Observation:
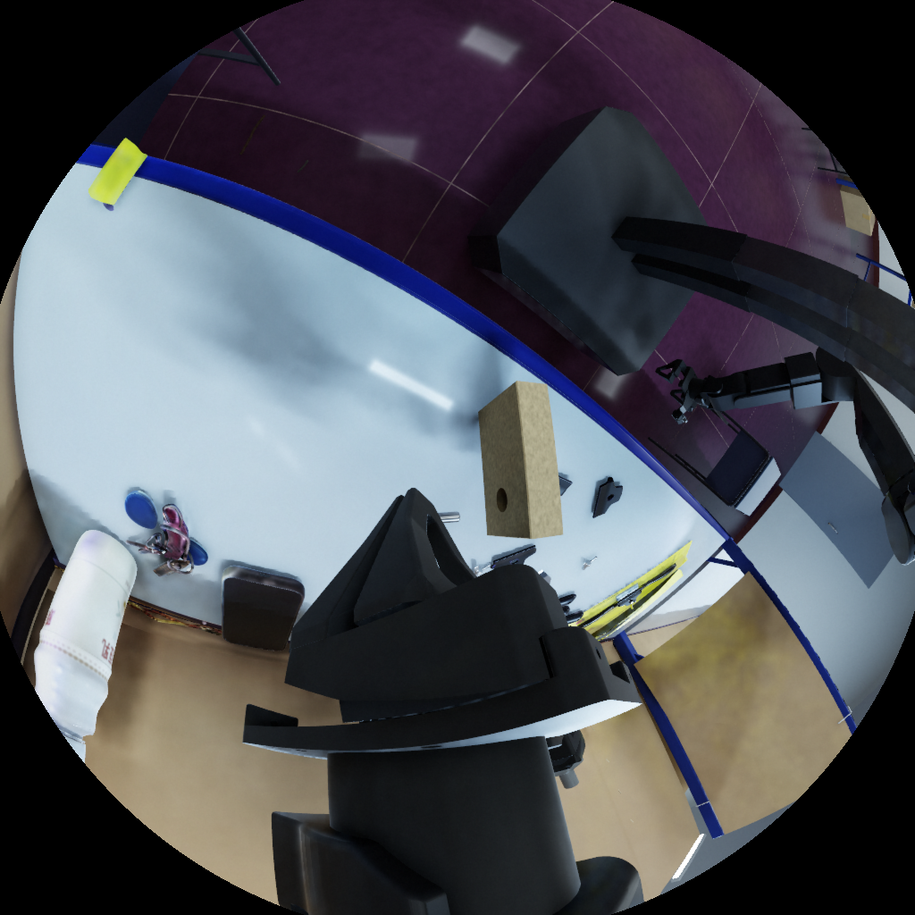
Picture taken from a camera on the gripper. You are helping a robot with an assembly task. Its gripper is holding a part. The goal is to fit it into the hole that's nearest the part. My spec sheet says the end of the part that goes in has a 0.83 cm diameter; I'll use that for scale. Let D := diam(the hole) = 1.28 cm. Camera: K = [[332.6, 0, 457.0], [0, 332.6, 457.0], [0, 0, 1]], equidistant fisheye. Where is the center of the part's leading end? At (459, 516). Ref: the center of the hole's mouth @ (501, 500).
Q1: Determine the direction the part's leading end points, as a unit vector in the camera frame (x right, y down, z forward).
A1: [0.96, -0.02, 0.27]
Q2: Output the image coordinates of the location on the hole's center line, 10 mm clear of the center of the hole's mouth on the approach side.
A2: (484, 501)
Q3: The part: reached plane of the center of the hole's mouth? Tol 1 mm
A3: no
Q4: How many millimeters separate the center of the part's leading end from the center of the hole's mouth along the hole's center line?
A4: 28.2 mm
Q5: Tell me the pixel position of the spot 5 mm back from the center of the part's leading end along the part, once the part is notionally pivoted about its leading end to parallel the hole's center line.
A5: (448, 517)
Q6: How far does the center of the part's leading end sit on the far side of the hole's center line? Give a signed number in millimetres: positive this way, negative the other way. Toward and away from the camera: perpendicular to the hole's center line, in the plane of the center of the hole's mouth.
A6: -12.1
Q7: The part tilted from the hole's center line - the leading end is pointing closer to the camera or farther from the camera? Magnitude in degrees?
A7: closer, 3°
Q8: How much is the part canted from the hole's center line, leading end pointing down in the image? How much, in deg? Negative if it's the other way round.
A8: -1
